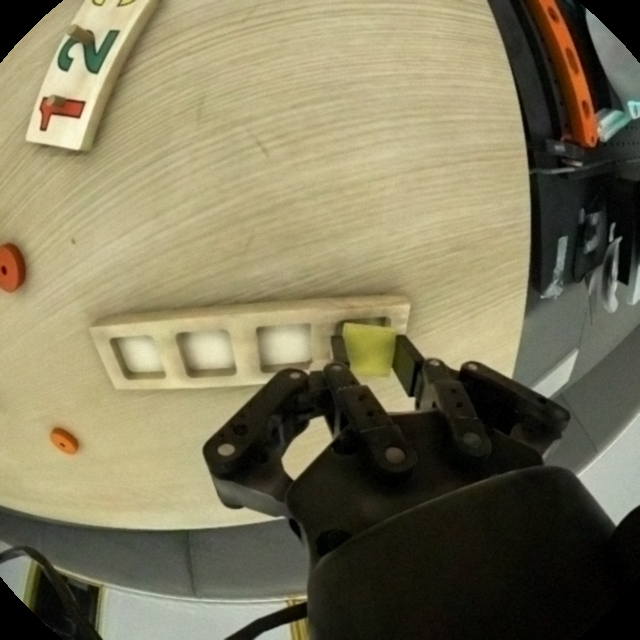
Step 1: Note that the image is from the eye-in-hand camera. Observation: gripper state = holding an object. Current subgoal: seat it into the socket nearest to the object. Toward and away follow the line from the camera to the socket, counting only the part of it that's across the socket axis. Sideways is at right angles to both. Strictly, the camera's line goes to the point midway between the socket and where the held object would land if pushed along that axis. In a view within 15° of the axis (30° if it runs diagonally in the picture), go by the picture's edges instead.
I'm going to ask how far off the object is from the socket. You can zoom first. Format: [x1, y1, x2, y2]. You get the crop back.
[300, 270, 420, 390]
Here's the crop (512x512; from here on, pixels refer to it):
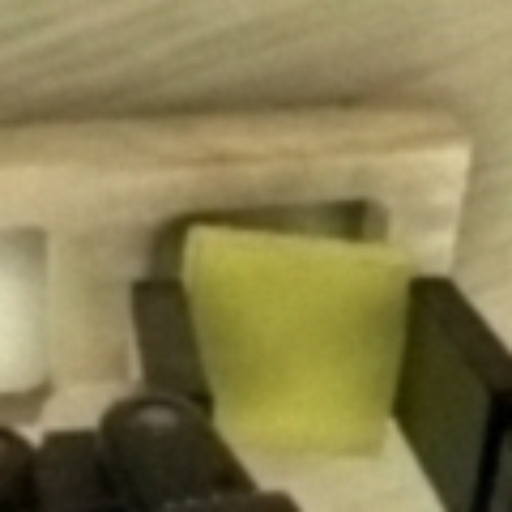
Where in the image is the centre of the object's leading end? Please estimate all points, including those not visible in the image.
(279, 331)
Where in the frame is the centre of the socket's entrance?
(271, 308)
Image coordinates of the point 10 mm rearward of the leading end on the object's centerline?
(294, 354)
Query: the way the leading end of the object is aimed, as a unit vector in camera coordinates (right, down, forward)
[-0.05, -0.22, 0.97]
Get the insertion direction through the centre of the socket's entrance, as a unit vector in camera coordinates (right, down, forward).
[-0.16, -0.48, 0.86]
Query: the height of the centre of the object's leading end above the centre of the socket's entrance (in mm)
8.6
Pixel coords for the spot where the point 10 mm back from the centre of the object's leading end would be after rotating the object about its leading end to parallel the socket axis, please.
(300, 371)
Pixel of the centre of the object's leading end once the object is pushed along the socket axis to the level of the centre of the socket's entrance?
(262, 299)
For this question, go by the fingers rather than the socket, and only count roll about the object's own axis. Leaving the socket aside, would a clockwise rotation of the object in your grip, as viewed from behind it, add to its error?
Yes
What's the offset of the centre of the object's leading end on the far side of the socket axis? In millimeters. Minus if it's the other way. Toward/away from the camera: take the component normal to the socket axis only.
-2.3
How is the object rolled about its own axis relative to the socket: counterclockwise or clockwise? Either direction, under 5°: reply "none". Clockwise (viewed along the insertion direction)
Clockwise
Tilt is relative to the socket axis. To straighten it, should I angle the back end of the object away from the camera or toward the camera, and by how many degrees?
Away from the camera, 17 degrees
